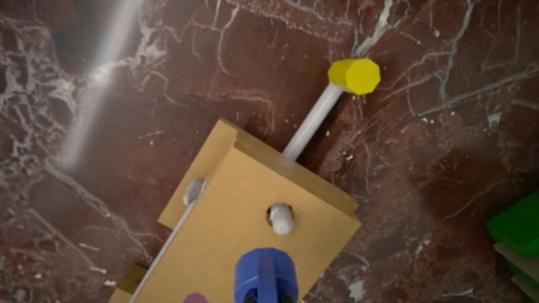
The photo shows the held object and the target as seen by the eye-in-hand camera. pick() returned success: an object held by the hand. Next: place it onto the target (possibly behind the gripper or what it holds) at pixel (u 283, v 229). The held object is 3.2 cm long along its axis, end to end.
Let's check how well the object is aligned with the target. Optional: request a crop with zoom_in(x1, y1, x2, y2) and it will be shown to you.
zoom_in(190, 193, 300, 303)
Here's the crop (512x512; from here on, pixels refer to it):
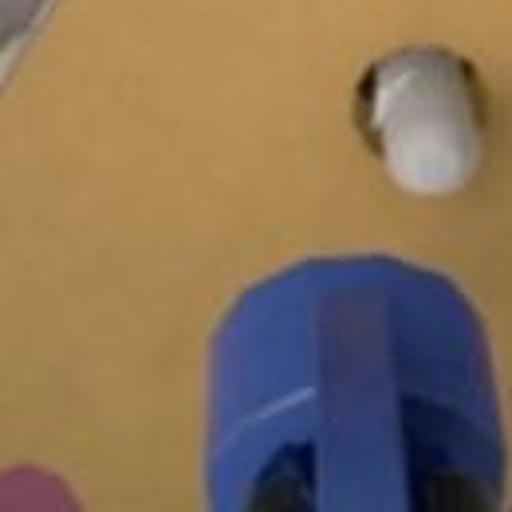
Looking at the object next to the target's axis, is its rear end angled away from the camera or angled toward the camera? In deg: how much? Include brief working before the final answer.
If it were straight, the object would be seen about 37° from end-on
It's seen about 49° from end-on
Its rear end leans 49 - 37 = 12° away from the camera, so its leading end points toward the camera
=> Away, 12°
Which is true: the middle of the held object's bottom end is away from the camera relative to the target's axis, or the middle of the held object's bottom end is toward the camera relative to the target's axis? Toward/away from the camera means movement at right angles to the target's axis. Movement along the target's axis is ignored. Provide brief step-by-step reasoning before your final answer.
Leading end at [348, 350], target at [435, 169]
Gap along the axis ≈ 27.5 mm
Pushed straight on, it lands at [338, 167]
Its miss has a component of 14.0 px toward the camera
Scale that way ≈ 9.17 px/mm
Offset = 14.0 / 9.17 = 1.5 mm
=> Toward
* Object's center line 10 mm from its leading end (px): [355, 462]
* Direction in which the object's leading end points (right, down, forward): [-0.06, -0.47, 0.88]
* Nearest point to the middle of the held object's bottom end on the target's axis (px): [468, 352]
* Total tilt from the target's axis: 12°
